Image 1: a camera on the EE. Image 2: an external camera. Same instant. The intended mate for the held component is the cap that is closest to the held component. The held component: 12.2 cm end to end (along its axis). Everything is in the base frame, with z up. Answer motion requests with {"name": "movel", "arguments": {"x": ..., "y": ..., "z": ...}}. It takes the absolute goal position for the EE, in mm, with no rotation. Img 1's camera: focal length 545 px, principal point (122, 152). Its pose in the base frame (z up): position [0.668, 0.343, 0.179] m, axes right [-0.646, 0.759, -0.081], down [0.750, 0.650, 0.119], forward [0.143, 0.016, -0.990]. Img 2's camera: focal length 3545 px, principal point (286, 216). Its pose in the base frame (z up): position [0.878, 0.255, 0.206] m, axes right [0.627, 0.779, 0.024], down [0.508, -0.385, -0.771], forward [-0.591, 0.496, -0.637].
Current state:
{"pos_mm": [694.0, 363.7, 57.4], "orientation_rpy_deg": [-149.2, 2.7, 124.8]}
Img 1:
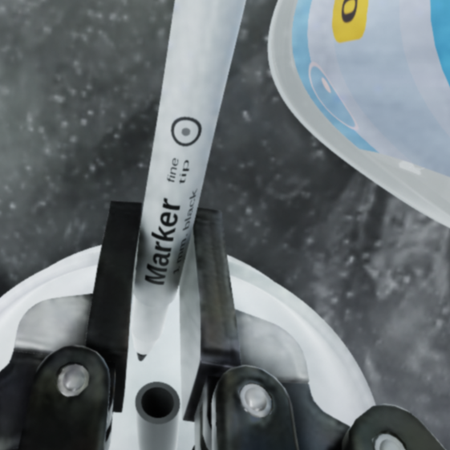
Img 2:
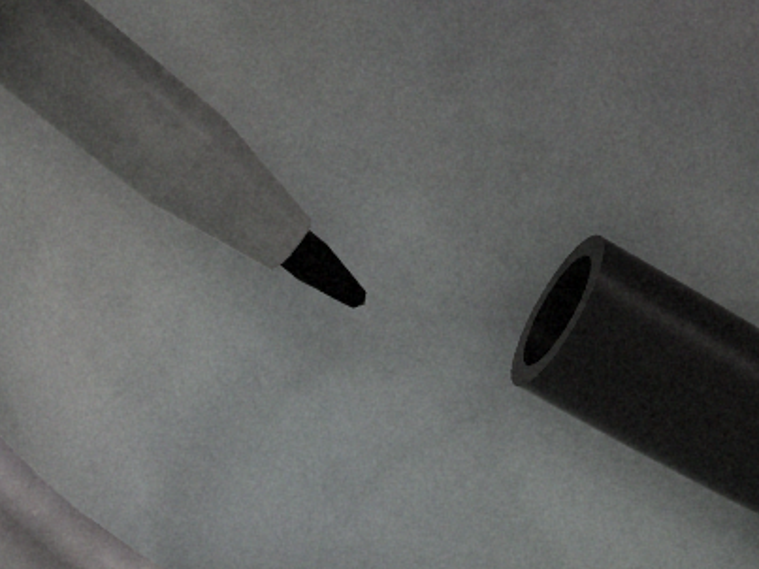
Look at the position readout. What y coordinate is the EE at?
363.7
